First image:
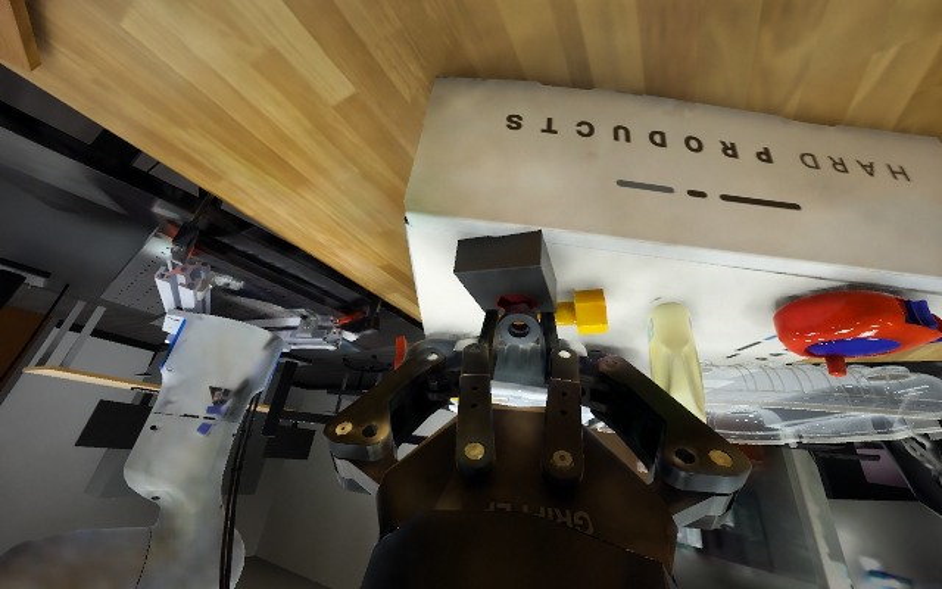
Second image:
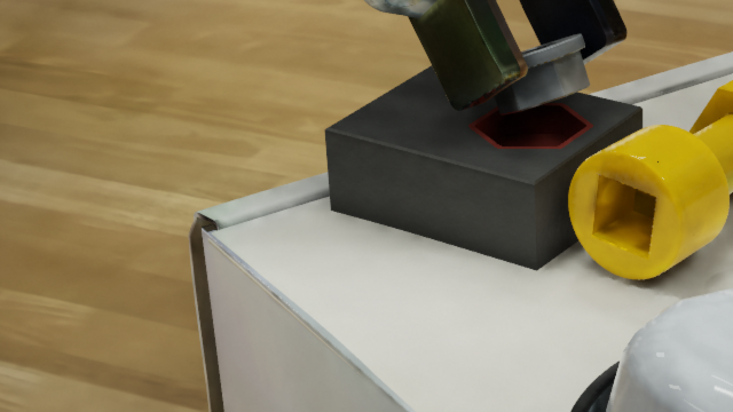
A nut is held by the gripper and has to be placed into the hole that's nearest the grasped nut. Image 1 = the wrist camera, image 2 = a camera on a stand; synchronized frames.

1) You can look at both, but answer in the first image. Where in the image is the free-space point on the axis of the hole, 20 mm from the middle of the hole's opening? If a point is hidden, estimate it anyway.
[514, 336]

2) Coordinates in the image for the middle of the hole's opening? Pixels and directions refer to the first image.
[516, 304]

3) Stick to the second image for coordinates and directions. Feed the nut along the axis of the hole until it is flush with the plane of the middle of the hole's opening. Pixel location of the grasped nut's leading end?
[546, 127]

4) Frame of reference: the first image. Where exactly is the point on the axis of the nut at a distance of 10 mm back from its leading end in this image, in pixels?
[518, 327]

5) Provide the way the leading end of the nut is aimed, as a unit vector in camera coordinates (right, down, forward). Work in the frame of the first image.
[0.13, -0.60, 0.79]

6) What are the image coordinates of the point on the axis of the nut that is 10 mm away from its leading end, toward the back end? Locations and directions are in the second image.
[531, 58]

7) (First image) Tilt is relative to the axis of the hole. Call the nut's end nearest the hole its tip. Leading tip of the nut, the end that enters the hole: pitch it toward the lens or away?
Toward the lens

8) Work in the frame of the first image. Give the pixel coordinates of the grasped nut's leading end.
[519, 316]

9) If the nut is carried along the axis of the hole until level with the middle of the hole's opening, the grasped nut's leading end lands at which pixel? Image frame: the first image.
[519, 306]

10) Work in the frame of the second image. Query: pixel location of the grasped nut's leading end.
[545, 101]

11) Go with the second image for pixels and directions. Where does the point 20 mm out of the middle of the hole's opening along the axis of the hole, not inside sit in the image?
[527, 43]

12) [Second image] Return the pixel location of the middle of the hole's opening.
[530, 125]

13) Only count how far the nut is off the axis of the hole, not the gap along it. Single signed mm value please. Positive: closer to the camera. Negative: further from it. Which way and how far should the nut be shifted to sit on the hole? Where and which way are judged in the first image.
3.1

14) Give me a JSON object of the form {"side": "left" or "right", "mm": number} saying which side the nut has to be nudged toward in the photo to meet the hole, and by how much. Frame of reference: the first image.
{"side": "left", "mm": 2.0}

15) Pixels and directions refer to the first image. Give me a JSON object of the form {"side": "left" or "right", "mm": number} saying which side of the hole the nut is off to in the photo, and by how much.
{"side": "right", "mm": 2.0}
